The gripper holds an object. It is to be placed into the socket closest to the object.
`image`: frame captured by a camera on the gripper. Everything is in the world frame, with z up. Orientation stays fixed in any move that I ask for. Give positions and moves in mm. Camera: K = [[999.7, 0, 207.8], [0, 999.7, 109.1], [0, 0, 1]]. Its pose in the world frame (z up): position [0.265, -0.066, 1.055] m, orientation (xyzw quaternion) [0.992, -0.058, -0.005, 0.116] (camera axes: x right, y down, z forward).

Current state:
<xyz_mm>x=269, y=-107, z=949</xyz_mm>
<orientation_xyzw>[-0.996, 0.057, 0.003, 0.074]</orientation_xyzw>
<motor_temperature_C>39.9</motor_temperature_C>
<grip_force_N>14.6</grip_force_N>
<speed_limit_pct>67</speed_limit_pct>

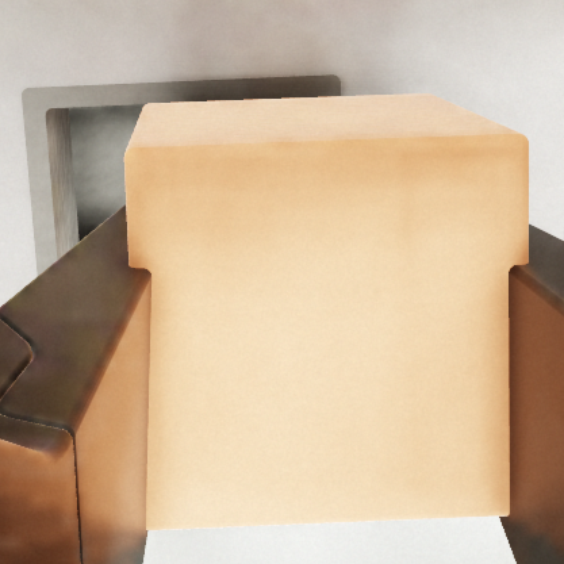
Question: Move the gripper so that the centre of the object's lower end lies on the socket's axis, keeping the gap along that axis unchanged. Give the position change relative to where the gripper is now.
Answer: x=-13, y=-2, z=0
